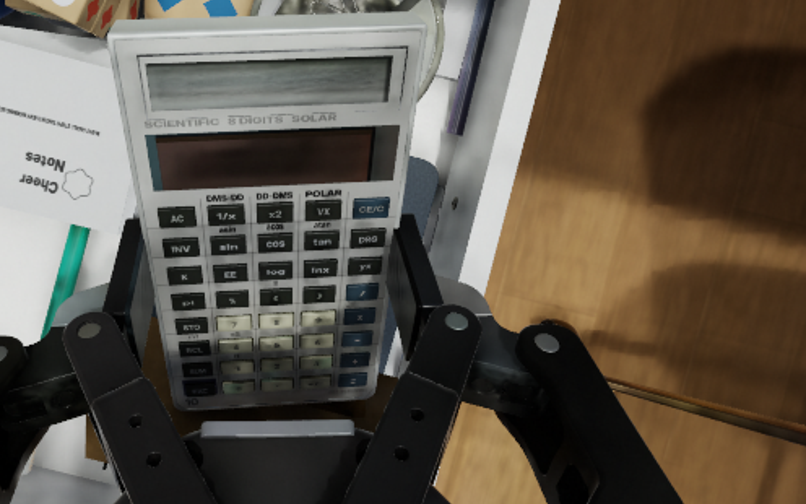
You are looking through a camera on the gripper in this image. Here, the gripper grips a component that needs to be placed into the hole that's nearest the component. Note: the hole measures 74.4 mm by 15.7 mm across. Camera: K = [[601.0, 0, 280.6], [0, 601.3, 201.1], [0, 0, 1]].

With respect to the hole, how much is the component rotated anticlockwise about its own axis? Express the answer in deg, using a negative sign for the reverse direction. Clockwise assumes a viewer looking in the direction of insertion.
12

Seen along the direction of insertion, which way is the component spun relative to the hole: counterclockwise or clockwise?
It's spun counterclockwise.

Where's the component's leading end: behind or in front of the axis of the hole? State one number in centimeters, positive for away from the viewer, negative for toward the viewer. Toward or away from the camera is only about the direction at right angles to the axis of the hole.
-1.09

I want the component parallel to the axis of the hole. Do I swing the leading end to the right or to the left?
Left
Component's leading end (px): (274, 393)
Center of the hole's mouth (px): (270, 379)
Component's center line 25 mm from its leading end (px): (273, 346)
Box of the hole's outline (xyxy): [169, 340, 365, 420]
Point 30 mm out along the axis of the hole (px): (286, 326)
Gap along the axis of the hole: 0.73 cm
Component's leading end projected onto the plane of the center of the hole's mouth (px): (270, 405)
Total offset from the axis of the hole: 1.13 cm
